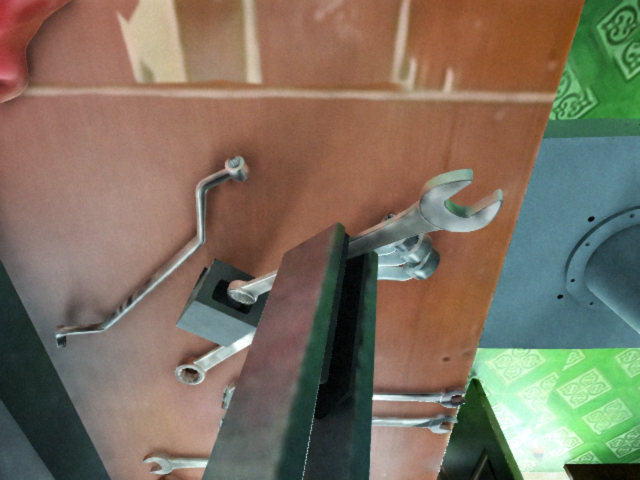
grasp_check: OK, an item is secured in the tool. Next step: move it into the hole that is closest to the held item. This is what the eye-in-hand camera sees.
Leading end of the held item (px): [235, 295]
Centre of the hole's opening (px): [234, 296]
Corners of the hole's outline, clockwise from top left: [219, 278], [256, 295], [248, 315], [210, 298]
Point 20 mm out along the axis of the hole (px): [246, 284]
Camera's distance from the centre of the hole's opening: 19.2 cm
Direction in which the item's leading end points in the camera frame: [-0.66, 0.31, 0.68]
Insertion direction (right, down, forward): [-0.47, 0.40, 0.79]
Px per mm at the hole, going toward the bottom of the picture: 1.9
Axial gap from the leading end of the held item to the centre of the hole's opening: 1 mm
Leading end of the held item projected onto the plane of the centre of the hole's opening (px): [234, 296]
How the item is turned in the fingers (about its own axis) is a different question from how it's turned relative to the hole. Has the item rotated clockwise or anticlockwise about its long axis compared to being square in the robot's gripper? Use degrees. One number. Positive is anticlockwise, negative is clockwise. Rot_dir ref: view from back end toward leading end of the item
1
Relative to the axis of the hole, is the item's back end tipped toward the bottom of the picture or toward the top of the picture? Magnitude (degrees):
Down, 2°
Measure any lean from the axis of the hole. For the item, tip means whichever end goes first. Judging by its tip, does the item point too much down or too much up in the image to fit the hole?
up
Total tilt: 13°
